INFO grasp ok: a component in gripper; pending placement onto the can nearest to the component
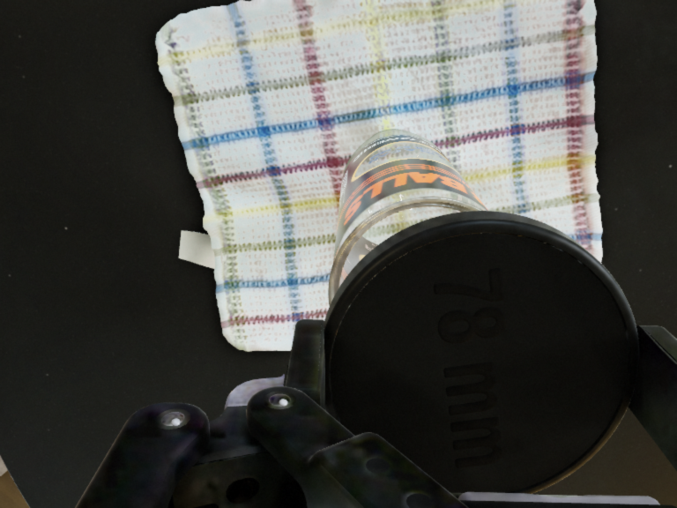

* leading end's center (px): [471, 357]
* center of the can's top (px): [427, 295]
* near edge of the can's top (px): [397, 202]
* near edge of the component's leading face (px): [426, 219]
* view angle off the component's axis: 29.7°
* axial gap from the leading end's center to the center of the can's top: 71.8 mm
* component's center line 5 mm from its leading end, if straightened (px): [474, 367]
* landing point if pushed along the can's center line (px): [436, 264]
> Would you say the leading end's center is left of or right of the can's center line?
right
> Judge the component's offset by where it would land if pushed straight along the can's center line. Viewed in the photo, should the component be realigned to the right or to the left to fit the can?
Left
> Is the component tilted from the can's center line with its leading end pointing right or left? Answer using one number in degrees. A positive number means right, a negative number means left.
-0.4
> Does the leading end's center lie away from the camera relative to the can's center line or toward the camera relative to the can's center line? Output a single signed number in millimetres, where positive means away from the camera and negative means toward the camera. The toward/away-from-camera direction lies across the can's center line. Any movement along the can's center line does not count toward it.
-10.9
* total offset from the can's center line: 12.7 mm
